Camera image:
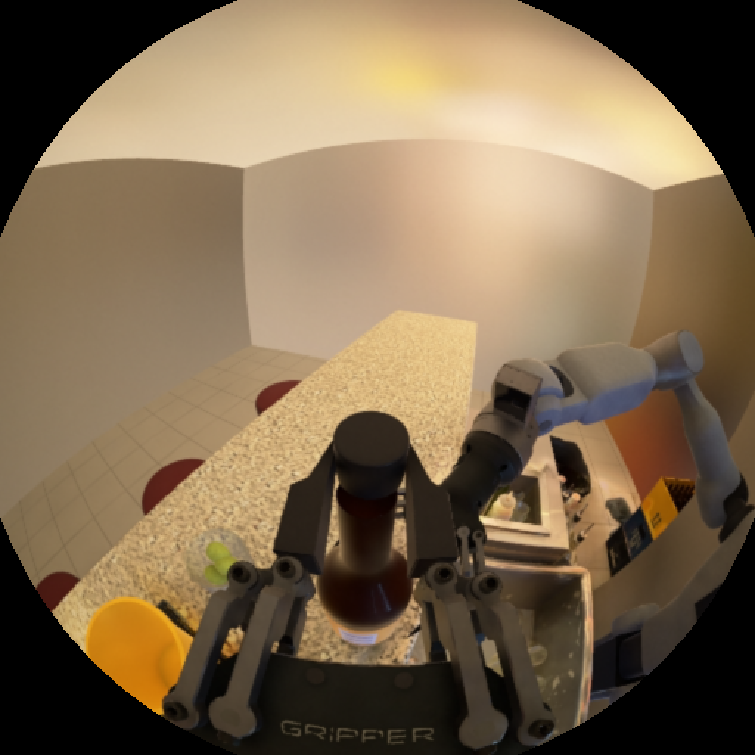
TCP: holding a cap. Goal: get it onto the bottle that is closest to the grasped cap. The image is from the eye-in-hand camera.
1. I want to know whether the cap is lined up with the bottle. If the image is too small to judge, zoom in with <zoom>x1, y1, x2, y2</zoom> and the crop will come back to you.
<zoom>270, 400, 420, 550</zoom>
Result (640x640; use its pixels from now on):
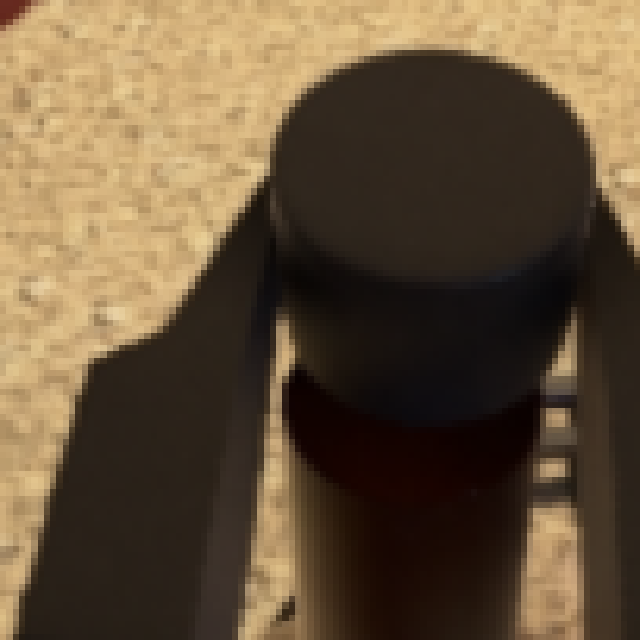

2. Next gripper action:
Tilt the cap's tail end 7° away from the camera, pivoting on its leading end. Move the cap 1.1 mm left and 8.2 mm towards the camera. Then push it straight on.
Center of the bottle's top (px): (413, 393)
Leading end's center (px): (427, 303)
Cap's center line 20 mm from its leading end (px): (432, 179)
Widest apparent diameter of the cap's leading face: 287 px
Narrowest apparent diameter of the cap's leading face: 227 px
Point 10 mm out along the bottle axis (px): (415, 331)
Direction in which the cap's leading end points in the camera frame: [-0.04, 0.83, 0.56]
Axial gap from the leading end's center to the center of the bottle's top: 5.5 mm
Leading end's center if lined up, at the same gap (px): (414, 360)
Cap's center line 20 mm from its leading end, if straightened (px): (432, 162)
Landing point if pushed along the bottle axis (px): (426, 336)
